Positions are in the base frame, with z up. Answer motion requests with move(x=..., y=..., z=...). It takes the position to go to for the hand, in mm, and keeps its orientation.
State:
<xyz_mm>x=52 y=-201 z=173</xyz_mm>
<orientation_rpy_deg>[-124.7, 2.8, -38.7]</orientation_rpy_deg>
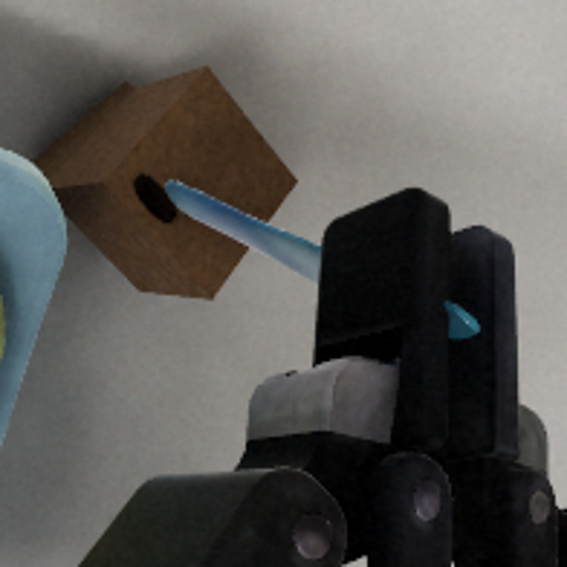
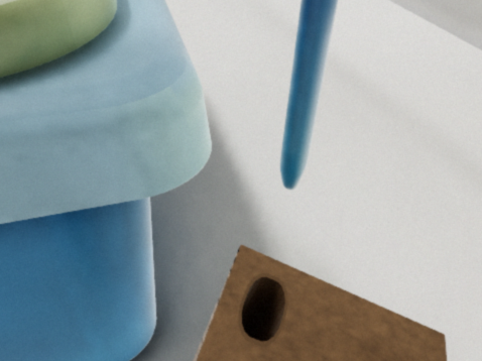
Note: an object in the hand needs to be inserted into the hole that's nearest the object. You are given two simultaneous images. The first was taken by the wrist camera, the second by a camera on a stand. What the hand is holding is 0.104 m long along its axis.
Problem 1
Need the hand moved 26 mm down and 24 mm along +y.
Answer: move(x=52, y=-177, z=147)

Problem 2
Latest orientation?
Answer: [-124.7, 2.8, -38.7]
